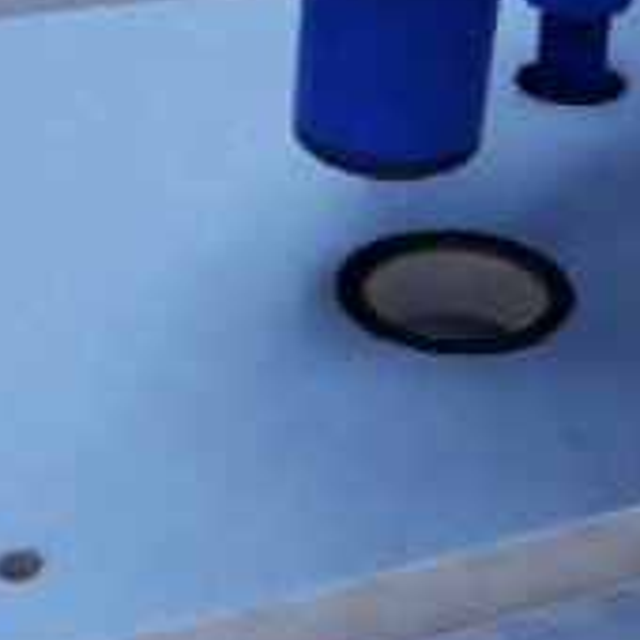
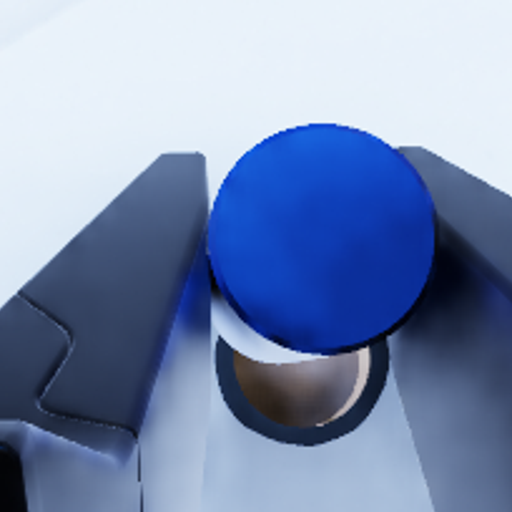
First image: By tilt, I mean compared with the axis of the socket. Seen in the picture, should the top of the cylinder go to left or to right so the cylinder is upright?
left
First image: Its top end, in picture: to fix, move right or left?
left
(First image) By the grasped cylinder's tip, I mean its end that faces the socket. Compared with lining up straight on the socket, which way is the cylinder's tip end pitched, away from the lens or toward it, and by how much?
Away from the lens, 3.7°
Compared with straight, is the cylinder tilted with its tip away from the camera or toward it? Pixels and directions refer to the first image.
It's tilted with its tip away from the camera.
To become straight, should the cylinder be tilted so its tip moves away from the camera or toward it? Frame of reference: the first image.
It should be tilted so its tip moves toward the camera.
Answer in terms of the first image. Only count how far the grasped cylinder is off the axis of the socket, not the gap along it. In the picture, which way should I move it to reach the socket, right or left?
right
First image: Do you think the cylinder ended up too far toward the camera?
Yes
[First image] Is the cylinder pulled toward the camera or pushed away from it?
pulled
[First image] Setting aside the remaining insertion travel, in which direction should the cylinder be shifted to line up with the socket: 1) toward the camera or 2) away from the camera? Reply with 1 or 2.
2
